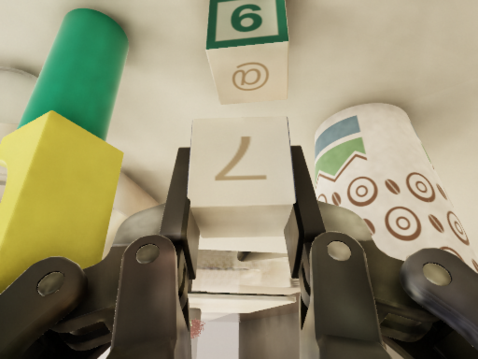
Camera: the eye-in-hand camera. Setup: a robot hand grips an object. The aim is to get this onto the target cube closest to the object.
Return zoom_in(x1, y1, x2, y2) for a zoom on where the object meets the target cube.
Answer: zoom_in(100, 0, 390, 290)
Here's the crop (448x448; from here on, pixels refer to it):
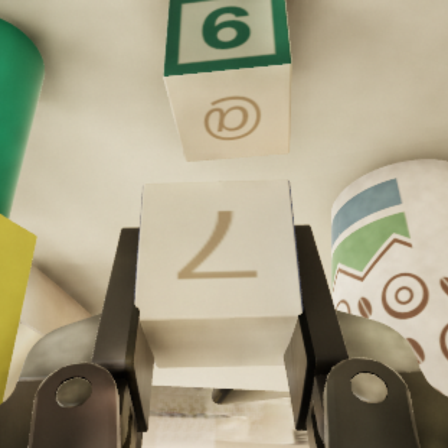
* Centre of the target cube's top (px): (232, 119)
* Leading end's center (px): (217, 221)
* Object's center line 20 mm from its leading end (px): (219, 300)
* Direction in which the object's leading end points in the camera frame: [-0.01, -0.89, 0.46]
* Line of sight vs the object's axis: 56°
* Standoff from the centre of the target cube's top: 30.3 mm
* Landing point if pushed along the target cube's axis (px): (217, 124)
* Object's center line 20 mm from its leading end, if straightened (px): (217, 300)
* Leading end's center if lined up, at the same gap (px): (233, 217)
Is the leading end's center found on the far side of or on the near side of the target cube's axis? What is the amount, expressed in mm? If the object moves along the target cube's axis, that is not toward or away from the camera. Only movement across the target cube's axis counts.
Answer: 1.7 mm to the far side
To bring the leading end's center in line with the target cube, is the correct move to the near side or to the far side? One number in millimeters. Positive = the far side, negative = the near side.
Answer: -1.7
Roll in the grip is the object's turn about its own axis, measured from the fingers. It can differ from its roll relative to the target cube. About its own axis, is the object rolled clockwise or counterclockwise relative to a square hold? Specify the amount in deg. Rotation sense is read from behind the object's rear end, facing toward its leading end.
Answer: 1° counterclockwise
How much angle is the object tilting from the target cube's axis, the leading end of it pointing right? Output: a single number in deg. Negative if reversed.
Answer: -1
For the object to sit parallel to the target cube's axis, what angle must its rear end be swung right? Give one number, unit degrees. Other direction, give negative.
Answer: -1
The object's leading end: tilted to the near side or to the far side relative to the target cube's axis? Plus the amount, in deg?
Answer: 0°
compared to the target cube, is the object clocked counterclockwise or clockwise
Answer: clockwise
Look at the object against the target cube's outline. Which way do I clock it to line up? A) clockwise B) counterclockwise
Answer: B
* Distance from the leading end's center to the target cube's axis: 4.1 mm
